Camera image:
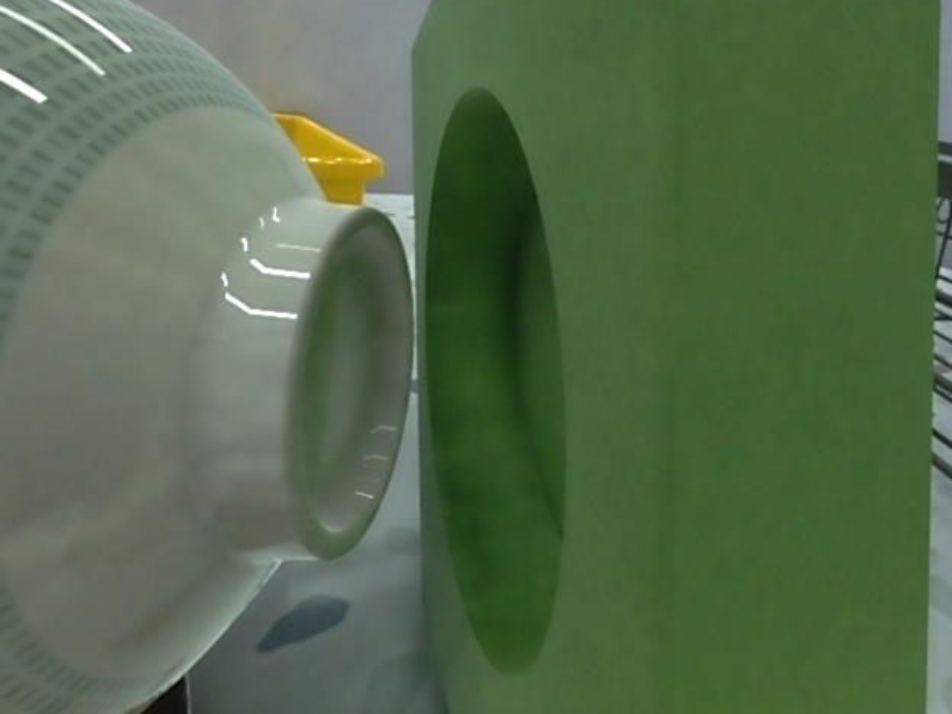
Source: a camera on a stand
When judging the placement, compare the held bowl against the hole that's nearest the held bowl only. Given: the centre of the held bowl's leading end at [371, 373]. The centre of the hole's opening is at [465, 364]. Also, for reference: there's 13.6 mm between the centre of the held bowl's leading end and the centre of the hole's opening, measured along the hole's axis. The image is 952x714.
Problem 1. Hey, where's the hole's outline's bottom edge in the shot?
[481, 650]
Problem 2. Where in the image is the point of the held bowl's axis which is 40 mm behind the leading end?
[82, 362]
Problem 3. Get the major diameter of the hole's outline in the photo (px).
592 px
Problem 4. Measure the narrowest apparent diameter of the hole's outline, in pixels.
135 px
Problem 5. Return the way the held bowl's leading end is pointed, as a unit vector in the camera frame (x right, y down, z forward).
[1.00, 0.05, 0.04]
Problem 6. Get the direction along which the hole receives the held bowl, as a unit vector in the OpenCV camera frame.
[0.91, -0.02, 0.41]
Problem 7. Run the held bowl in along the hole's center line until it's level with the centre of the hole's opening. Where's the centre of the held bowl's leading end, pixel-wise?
[466, 365]
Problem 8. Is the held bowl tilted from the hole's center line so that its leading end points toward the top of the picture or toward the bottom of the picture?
Down
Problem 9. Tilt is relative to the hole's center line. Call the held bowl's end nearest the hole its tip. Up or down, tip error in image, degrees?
Down 7°
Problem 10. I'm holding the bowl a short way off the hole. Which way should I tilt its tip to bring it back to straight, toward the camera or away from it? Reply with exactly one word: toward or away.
away
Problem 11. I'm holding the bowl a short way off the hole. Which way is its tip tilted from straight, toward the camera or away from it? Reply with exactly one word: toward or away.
toward
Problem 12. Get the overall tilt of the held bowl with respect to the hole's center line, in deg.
22°
